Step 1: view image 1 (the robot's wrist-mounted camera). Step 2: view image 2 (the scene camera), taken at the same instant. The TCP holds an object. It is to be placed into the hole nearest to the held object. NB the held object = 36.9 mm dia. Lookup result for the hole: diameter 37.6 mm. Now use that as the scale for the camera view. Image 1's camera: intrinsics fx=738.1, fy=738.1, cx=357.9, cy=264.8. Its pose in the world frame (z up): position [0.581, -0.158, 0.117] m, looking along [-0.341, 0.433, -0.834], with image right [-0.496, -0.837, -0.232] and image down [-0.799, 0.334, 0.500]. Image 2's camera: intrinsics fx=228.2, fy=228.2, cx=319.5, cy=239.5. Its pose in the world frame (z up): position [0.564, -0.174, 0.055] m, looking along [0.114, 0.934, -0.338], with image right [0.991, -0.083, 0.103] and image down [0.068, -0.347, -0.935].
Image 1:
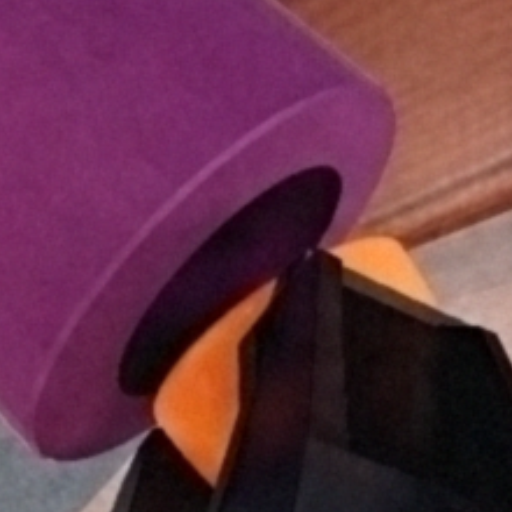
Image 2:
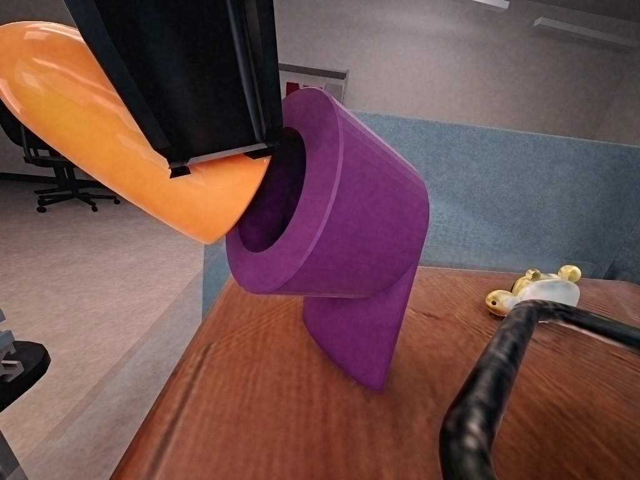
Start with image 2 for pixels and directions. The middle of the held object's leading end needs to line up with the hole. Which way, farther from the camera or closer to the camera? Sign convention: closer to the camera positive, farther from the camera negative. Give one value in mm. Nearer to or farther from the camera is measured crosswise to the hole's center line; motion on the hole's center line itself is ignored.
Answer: 2.0
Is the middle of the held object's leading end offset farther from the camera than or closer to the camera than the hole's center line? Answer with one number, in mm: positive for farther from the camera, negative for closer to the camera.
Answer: 2.0
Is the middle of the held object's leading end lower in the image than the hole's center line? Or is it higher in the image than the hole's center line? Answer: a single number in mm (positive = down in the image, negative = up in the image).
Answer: 1.6
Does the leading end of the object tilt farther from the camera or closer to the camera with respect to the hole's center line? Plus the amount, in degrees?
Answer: 4° closer
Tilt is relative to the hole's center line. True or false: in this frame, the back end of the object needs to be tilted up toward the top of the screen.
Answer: False
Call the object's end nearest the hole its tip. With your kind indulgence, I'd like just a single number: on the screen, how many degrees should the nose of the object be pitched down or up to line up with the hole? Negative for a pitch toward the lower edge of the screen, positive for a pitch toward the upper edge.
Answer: +11°
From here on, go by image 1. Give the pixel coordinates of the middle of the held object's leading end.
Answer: (277, 324)
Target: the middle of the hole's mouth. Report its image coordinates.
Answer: (239, 284)
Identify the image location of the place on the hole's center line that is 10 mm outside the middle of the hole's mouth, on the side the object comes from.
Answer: (296, 337)
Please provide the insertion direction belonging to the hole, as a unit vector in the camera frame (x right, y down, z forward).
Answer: [-0.73, -0.65, 0.20]
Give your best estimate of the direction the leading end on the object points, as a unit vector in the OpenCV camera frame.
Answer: [-0.59, -0.75, 0.30]
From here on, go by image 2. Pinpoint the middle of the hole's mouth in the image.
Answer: (265, 189)
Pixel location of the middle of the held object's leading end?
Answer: (240, 186)
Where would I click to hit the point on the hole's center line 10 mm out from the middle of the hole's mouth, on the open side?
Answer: (232, 177)
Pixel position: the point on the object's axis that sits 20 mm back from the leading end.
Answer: (161, 141)
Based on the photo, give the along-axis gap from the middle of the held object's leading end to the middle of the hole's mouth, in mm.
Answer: 6.5
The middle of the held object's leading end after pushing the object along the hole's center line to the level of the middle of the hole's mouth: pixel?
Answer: (261, 193)
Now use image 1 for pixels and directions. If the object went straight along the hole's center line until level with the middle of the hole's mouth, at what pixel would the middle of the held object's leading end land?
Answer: (241, 290)
